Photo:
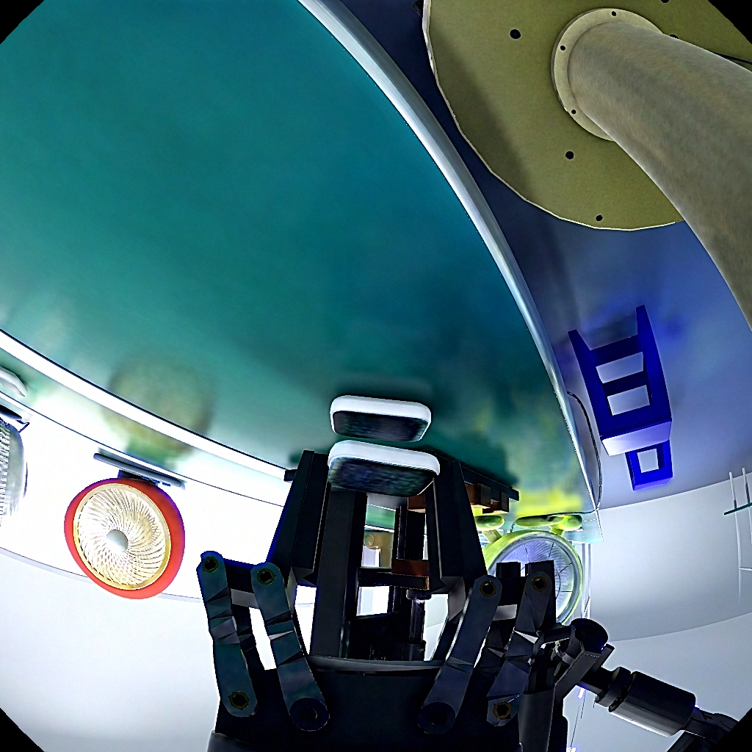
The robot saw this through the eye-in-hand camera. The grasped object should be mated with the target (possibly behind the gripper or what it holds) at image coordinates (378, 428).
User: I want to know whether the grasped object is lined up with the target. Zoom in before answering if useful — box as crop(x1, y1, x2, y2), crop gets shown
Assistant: crop(270, 300, 500, 530)
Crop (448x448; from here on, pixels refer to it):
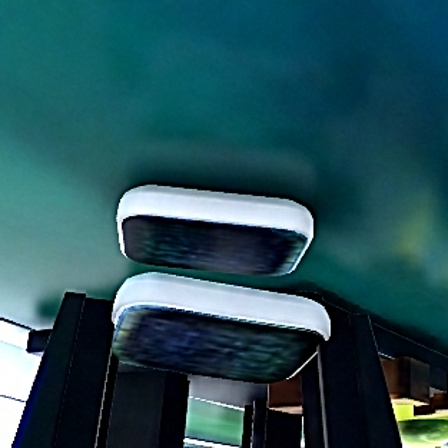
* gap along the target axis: 17.3 mm
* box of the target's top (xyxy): [117, 215, 311, 278]
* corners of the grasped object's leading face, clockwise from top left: (139, 262), (321, 293), (276, 345), (119, 320)
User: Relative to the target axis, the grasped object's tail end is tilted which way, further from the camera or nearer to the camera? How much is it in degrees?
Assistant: 11.0 deg nearer
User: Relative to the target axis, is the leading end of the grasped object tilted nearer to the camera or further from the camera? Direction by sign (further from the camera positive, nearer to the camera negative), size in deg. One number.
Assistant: +11.0
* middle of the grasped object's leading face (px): (215, 309)
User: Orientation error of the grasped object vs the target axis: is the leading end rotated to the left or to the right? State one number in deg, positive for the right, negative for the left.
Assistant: -1.0
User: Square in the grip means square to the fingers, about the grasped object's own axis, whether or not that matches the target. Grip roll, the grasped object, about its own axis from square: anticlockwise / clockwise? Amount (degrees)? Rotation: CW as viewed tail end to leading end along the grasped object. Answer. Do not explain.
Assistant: 10.1 deg clockwise
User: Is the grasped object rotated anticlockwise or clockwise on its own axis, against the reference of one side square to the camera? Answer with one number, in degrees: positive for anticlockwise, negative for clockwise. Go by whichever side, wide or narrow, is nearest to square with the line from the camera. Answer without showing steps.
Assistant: -13.2
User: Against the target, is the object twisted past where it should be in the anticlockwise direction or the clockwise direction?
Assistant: clockwise
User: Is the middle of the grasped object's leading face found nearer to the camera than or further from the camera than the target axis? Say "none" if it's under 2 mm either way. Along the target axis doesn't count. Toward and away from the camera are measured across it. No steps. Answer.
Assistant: nearer
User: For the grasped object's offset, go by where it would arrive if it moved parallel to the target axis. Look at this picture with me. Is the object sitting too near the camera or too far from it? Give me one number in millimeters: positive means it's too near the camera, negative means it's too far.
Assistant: +7.1 mm
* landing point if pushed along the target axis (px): (220, 241)
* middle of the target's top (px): (211, 250)
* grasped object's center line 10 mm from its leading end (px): (212, 347)
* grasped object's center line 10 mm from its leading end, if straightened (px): (211, 350)
